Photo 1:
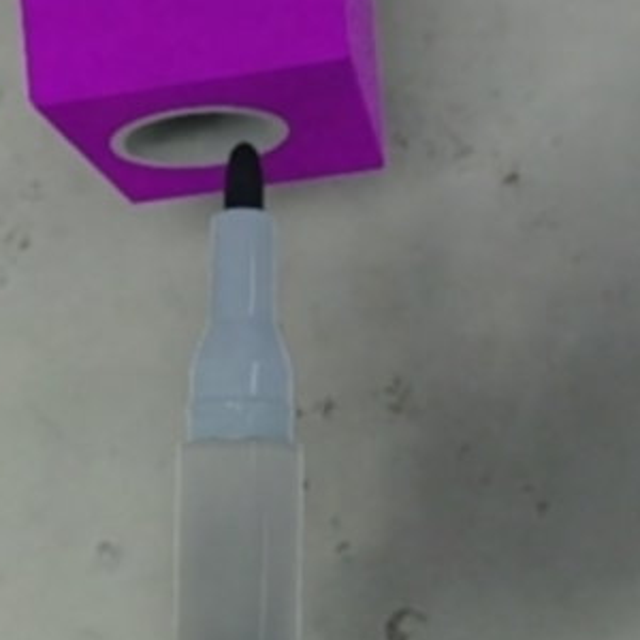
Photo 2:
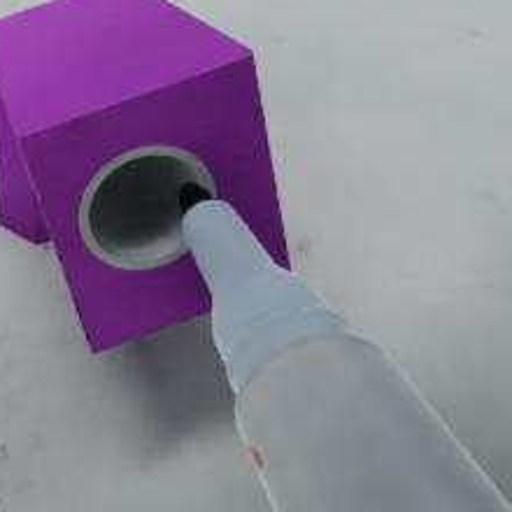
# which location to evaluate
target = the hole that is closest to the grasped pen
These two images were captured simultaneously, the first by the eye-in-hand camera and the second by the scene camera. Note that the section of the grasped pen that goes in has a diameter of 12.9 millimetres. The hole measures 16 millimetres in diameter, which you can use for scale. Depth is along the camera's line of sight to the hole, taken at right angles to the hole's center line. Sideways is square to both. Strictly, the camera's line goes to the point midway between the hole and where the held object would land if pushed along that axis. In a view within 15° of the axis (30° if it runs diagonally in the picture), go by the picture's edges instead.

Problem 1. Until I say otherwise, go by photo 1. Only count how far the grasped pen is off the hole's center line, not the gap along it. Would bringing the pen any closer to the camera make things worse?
Yes

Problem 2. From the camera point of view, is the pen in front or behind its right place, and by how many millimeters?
In front, 3 mm

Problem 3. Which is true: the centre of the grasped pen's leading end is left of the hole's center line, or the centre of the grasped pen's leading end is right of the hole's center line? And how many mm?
Right, 5 mm

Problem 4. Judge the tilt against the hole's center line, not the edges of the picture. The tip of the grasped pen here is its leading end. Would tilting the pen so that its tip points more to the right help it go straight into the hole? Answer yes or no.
no

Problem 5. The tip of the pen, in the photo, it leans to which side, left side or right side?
right

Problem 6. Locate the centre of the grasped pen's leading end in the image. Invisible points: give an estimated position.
(244, 142)

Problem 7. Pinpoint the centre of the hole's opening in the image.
(199, 138)

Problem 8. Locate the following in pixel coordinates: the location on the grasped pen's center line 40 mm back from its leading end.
(238, 531)

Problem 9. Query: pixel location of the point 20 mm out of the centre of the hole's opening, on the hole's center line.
(215, 329)

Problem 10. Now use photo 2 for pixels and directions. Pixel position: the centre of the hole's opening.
(148, 209)

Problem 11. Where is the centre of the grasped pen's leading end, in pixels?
(187, 187)

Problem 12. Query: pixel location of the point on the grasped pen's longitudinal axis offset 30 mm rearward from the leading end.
(307, 385)

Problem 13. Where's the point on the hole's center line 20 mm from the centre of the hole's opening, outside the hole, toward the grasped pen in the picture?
(219, 319)

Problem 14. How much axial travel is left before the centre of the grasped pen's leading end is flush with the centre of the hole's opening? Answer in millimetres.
2 mm

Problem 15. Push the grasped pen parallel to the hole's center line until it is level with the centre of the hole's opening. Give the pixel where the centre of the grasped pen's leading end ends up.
(181, 180)

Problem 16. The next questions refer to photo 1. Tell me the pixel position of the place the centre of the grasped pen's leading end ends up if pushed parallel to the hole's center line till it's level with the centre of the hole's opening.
(243, 123)
